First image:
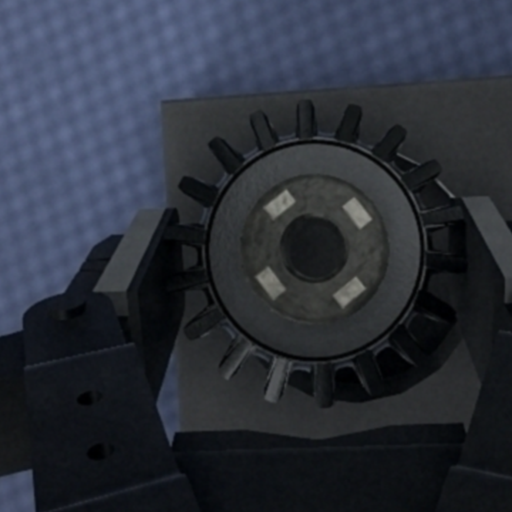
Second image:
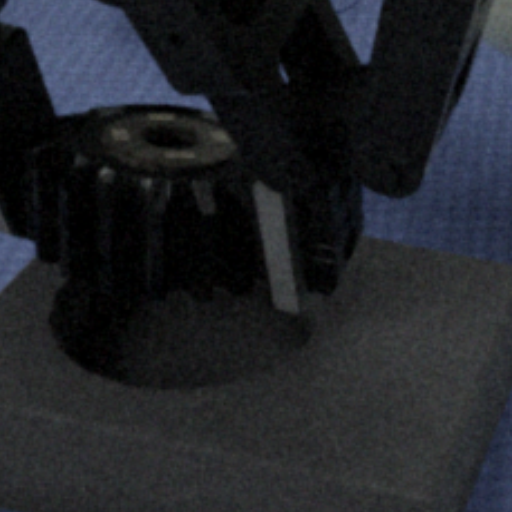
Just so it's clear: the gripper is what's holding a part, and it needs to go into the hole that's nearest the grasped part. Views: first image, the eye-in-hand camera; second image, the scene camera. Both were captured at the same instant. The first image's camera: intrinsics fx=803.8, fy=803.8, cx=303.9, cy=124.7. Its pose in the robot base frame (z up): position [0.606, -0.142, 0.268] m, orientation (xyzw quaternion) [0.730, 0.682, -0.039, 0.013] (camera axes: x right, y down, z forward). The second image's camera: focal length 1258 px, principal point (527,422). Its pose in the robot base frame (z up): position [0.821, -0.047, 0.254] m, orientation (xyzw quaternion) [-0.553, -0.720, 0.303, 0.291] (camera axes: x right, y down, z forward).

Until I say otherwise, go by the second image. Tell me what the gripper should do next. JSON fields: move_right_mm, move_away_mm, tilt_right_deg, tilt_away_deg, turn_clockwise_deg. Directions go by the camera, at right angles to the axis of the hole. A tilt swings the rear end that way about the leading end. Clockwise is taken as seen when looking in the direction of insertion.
{"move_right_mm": 2.5, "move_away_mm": -7.9, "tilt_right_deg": -7, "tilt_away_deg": -6, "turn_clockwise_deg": 0}
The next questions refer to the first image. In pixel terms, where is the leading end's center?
(315,251)
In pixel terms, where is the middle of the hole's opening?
(349,272)
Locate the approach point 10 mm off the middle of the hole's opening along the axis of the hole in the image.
(348,279)
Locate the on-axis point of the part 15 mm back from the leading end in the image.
(314,249)
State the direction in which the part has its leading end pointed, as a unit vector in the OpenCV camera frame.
[0.02, 0.18, 0.98]
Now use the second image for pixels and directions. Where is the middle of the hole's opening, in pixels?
(188,306)
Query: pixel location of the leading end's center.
(168,243)
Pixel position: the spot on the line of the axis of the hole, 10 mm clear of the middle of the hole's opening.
(183,265)
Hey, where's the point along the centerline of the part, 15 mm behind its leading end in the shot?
(169,173)
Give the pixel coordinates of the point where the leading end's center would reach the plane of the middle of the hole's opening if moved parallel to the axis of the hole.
(173,285)
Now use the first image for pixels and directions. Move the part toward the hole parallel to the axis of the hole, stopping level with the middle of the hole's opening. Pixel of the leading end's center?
(318,245)
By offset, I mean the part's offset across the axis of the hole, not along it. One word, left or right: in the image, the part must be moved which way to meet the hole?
right
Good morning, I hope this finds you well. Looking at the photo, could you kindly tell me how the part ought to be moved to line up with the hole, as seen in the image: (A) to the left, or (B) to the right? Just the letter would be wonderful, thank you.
B
